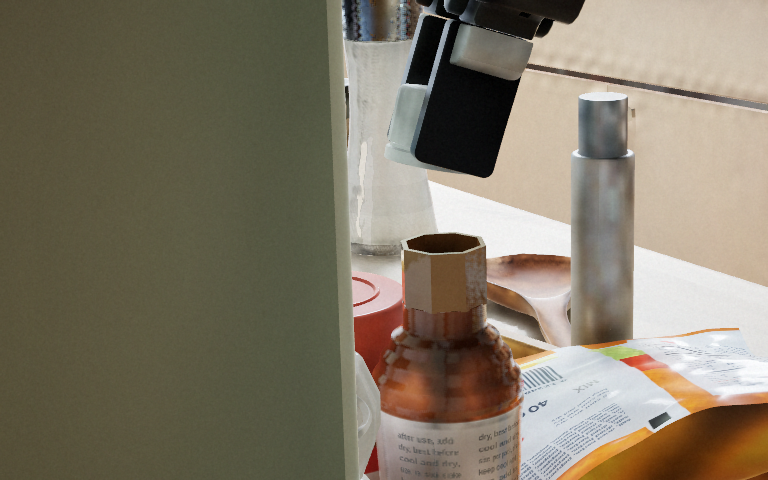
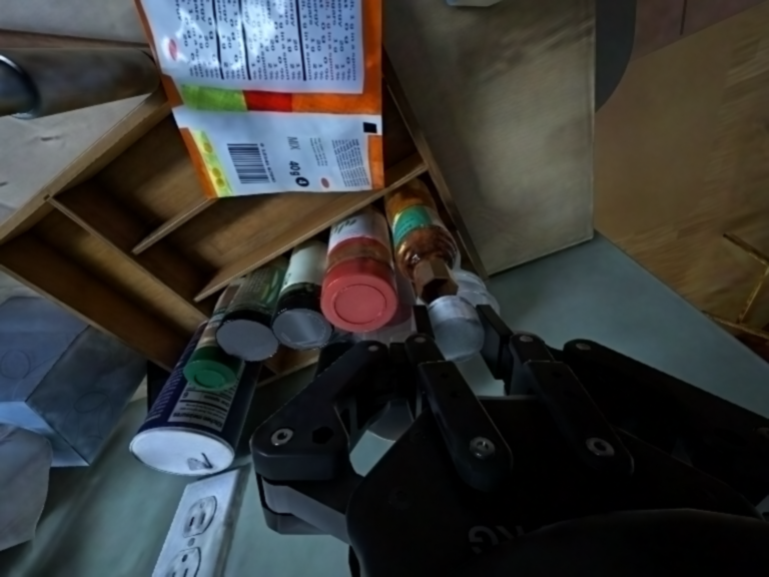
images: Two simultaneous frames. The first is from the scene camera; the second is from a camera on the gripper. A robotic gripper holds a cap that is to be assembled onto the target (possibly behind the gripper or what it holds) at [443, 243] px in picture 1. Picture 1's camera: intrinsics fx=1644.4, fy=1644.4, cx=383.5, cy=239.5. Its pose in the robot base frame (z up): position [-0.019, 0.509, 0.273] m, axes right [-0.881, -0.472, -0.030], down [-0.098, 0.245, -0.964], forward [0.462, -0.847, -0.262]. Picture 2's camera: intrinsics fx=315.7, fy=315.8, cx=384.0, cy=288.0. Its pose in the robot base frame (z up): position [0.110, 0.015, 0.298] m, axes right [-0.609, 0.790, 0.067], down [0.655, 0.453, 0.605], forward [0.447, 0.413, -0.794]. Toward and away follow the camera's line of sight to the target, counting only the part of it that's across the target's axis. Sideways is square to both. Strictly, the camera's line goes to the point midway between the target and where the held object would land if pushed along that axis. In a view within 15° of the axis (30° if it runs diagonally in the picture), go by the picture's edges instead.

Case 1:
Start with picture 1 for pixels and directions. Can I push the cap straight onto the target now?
Not yet. Tilt the cap's tail end 10.5° left and 6.7° to the near side, pivoting on its leading end. Shift the cap 1.0 mm right and 1.8 mm to the far side. Then slide it straight on.

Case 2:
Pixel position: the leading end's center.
x=437, y=165

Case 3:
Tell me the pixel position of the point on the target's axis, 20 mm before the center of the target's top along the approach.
x=441, y=172

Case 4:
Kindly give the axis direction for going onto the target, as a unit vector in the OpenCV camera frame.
[0.03, 0.96, 0.26]

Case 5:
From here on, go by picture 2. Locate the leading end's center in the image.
x=449, y=319

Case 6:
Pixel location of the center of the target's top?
x=438, y=292

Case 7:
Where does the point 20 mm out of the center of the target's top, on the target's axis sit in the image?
x=445, y=314

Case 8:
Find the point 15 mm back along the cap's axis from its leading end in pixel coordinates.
x=454, y=335

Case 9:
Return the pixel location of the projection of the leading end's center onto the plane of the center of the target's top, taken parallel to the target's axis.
x=440, y=293

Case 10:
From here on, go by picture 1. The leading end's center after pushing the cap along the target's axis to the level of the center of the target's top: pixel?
x=439, y=244

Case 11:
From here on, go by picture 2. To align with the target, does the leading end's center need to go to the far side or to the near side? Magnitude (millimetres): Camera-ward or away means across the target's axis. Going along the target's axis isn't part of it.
1.8 mm to the near side

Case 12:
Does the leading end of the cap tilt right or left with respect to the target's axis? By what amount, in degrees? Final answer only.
0.2° right
